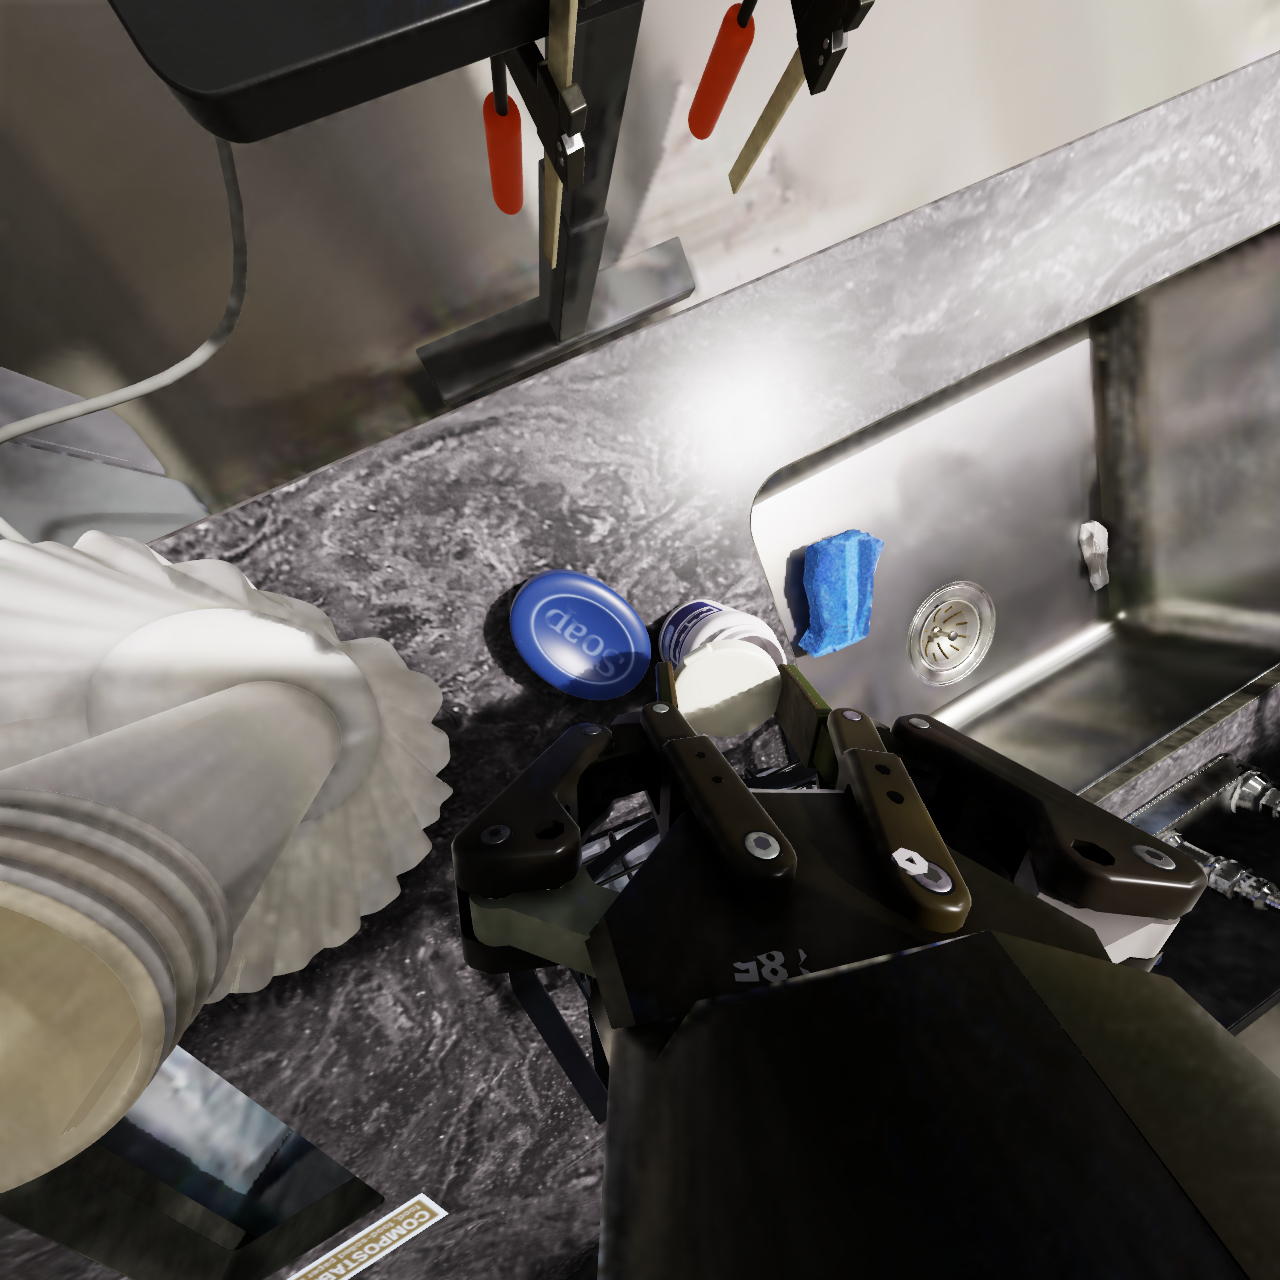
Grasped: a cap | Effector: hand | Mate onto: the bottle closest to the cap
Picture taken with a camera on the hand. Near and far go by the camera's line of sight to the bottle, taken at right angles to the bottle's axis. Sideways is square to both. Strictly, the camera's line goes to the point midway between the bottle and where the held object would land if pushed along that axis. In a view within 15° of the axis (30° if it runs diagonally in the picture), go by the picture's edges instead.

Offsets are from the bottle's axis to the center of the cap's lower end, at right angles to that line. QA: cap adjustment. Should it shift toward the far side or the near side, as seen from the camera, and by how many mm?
Far side, 13.9 mm

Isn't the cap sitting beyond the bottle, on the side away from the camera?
No

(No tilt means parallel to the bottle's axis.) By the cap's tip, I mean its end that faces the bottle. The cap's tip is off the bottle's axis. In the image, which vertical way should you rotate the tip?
Down

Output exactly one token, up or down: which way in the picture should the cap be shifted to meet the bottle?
up

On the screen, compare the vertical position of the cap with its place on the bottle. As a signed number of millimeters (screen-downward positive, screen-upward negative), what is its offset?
+10.0 mm

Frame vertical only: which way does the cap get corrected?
Toward the top
